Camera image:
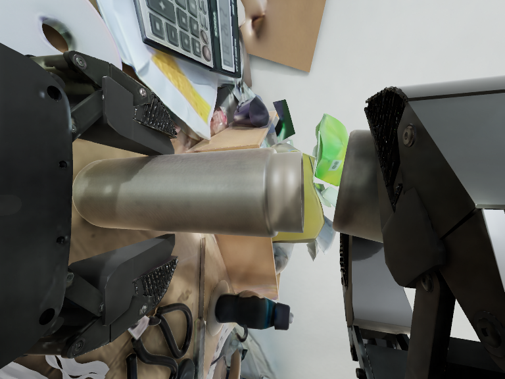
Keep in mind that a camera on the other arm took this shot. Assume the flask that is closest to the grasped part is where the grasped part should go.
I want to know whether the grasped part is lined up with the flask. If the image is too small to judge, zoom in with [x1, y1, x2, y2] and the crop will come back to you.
[220, 40, 420, 240]
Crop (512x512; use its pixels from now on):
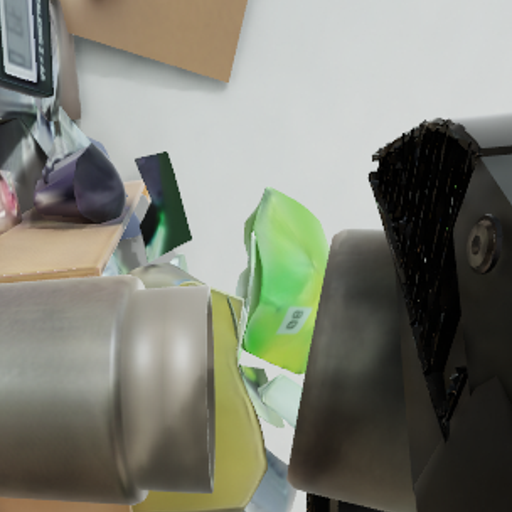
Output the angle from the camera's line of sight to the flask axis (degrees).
88
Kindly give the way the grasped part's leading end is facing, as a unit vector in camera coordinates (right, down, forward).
[-0.90, -0.17, 0.41]
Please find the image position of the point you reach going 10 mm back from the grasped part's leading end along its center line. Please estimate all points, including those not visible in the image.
[355, 367]
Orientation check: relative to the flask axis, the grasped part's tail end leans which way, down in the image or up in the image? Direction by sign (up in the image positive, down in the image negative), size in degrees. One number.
-11
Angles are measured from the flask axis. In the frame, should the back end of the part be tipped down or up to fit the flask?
up
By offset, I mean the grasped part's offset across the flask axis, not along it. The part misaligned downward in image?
No
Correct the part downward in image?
Yes
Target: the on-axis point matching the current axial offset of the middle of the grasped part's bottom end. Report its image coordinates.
[309, 389]
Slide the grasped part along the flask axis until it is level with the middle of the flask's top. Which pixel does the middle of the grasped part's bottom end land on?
[210, 363]
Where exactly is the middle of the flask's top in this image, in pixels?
[211, 391]
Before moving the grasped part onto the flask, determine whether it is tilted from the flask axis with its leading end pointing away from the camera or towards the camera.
Away
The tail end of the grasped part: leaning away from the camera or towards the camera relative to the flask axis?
Towards
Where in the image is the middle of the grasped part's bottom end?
[309, 360]
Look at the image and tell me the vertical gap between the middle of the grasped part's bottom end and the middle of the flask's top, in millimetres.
23.3
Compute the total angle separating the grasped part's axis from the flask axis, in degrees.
13
